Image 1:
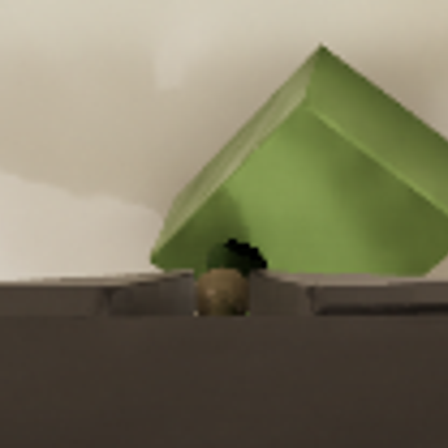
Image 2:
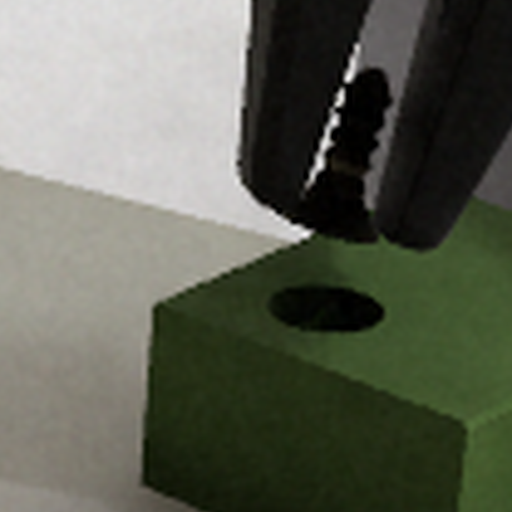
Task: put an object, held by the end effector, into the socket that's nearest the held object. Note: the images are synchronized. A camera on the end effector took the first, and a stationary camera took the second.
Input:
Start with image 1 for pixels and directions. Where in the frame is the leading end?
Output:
(222, 295)

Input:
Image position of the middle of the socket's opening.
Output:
(236, 266)

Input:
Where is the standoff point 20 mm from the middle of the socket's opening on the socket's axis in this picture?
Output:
(200, 376)

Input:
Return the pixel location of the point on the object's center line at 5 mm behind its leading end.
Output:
(222, 313)

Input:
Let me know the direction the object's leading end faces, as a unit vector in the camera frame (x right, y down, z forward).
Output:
[0.01, -0.17, 0.99]

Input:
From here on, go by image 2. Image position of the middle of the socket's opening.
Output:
(325, 308)

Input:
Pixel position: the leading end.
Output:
(324, 230)

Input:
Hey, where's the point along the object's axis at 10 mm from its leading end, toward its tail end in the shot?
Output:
(367, 95)

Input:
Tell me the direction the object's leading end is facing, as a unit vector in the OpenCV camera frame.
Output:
[-0.29, 0.94, 0.18]

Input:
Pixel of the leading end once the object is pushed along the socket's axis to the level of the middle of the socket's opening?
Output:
(317, 307)

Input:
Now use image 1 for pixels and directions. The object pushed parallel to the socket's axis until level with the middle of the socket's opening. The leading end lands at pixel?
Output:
(232, 265)

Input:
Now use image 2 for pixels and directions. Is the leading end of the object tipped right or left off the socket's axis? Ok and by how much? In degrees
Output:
12.2° left

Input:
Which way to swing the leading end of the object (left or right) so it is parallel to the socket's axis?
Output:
right

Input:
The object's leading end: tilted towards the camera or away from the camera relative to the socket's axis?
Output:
towards

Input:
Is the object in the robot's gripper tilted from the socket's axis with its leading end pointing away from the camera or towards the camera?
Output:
towards

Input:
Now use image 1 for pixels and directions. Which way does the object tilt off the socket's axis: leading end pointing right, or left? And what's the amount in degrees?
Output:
8.4° left

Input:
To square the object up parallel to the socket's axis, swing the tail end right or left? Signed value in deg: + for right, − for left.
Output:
-8.4
